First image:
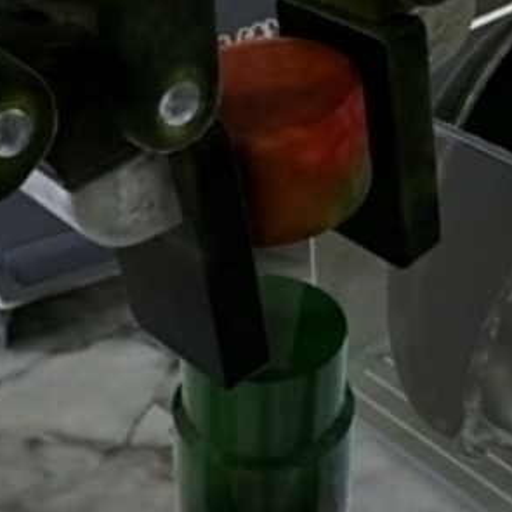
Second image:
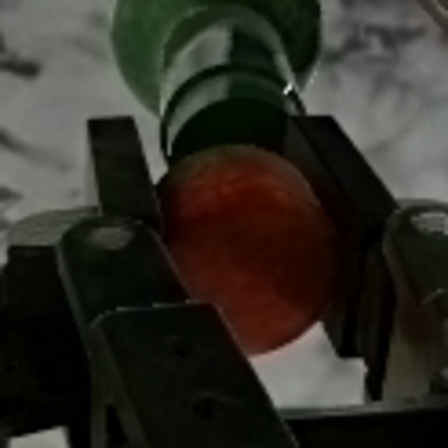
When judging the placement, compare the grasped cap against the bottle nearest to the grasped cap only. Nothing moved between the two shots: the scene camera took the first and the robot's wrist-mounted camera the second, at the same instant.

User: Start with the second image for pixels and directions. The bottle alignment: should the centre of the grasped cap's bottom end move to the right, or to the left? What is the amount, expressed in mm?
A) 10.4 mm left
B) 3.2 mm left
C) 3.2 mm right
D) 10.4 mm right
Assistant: C
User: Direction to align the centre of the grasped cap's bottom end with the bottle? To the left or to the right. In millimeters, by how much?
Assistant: 3.2 mm right
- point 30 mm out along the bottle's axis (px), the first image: (261, 132)
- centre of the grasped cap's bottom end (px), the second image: (227, 227)
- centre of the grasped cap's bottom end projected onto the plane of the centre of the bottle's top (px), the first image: (273, 311)
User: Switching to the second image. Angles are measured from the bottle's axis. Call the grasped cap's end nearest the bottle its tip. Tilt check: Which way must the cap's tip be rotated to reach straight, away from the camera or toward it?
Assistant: The tip must be rotated 3.6° away from the camera.
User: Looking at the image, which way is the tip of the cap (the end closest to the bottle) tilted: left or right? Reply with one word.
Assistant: left
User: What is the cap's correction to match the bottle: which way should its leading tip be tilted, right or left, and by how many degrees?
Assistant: Right, 7.6 degrees
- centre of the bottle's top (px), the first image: (263, 325)
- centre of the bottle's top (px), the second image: (240, 164)
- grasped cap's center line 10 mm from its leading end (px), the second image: (241, 260)
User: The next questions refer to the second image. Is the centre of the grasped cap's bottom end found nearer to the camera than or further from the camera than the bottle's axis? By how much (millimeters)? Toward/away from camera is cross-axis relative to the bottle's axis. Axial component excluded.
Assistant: 0.9 mm further
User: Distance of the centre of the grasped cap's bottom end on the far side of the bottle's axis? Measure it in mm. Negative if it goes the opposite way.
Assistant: +0.9
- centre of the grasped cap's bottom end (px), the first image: (272, 185)
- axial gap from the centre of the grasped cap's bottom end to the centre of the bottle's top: 20.3 mm
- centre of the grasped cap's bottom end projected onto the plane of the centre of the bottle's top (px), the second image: (220, 173)
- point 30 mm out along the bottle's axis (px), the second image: (254, 247)
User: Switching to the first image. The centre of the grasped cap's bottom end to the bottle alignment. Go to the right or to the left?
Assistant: left
